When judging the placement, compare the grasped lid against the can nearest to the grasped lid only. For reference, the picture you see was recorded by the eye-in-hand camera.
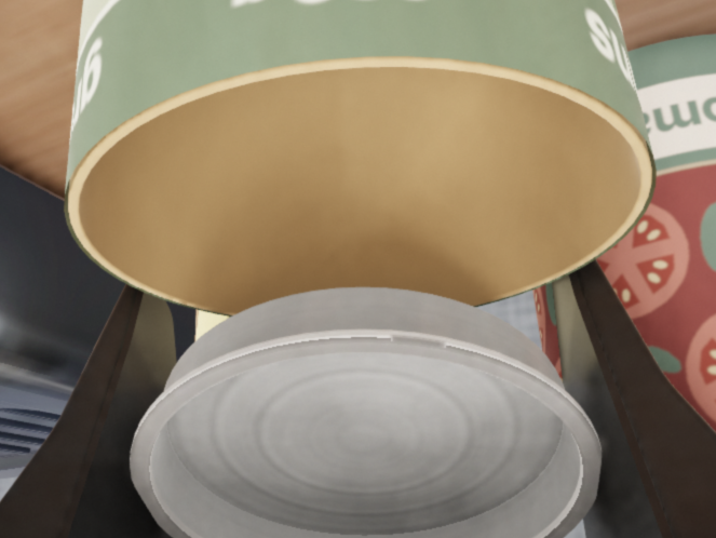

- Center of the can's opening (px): (358, 235)
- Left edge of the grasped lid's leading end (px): (166, 429)
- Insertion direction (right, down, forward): [-0.04, -0.92, 0.39]
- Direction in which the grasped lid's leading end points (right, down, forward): [0.02, -0.68, 0.73]
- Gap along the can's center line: 14.9 mm
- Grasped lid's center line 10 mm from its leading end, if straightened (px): (366, 497)
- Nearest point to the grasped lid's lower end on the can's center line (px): (365, 363)
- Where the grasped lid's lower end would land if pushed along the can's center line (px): (357, 330)
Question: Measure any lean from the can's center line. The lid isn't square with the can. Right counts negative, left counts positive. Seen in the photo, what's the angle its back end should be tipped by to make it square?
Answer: -2.4°
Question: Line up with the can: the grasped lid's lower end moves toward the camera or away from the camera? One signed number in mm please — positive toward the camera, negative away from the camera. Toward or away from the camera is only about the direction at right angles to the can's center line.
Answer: 34.8
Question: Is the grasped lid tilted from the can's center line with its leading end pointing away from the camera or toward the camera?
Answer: Away
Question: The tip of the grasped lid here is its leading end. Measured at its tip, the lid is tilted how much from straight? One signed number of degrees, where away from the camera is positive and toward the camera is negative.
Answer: +24.4°
